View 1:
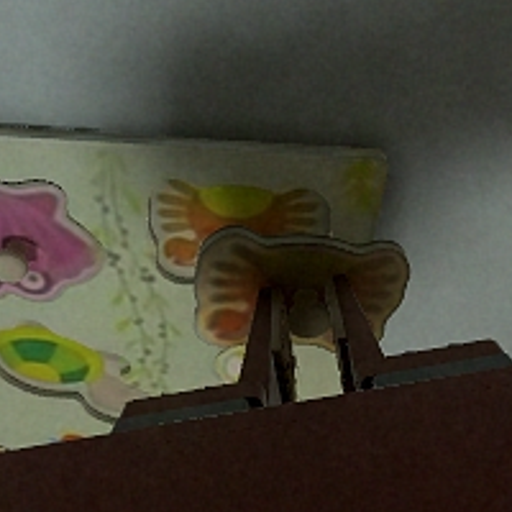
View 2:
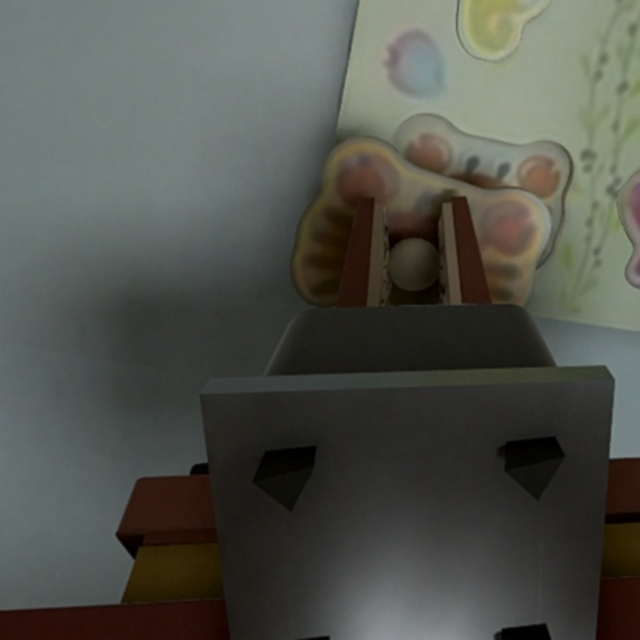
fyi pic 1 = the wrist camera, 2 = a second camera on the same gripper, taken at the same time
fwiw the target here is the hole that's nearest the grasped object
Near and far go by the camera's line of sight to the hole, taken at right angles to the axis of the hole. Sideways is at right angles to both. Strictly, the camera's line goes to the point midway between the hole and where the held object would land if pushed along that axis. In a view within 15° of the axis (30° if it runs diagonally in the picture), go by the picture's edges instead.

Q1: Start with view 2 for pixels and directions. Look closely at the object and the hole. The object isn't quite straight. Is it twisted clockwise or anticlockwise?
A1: clockwise
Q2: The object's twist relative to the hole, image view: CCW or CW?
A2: CW
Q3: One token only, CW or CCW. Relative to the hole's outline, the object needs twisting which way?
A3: CCW
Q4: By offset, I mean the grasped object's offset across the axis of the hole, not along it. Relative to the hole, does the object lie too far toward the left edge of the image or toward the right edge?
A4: It lies too far toward the left edge.
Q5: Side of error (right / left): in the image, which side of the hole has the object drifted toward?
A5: Left
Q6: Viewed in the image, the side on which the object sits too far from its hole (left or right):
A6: Left
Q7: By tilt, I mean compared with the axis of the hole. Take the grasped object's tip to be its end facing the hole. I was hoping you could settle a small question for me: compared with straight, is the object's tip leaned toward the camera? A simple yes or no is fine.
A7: No
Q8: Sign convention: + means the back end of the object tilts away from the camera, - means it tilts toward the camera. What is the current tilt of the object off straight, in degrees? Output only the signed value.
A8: -4.3
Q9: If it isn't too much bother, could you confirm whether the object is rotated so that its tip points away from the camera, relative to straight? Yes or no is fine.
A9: Yes
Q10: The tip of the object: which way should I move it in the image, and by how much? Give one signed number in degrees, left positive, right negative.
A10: 3.5°
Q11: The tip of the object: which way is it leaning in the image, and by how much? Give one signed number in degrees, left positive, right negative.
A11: -3.5°
